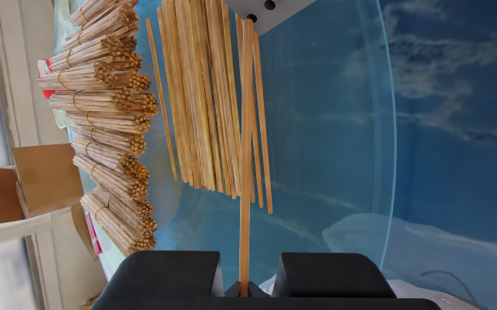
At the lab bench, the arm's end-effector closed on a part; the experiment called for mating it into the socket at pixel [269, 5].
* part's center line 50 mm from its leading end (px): (247,86)
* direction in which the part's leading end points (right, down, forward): [0.02, -0.99, 0.14]
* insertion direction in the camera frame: [0.23, -0.93, 0.28]
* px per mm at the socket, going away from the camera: 1.3
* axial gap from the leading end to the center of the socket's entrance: 8.8 mm
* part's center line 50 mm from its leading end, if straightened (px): (230,79)
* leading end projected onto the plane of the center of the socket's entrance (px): (251,12)
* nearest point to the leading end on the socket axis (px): (267,14)

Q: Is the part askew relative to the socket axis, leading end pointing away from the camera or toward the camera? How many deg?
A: toward, 6.1°

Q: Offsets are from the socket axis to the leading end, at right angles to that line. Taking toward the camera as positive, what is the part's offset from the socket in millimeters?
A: -11.2 mm

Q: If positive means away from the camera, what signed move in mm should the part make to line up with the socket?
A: -11.2 mm

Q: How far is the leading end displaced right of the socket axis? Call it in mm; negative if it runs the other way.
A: -11.4

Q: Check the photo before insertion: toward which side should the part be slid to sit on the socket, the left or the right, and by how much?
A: The right, 11.4 mm

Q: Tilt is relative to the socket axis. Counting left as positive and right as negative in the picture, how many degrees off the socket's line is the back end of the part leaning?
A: -13.9°

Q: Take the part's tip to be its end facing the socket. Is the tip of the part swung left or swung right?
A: It's swung left.
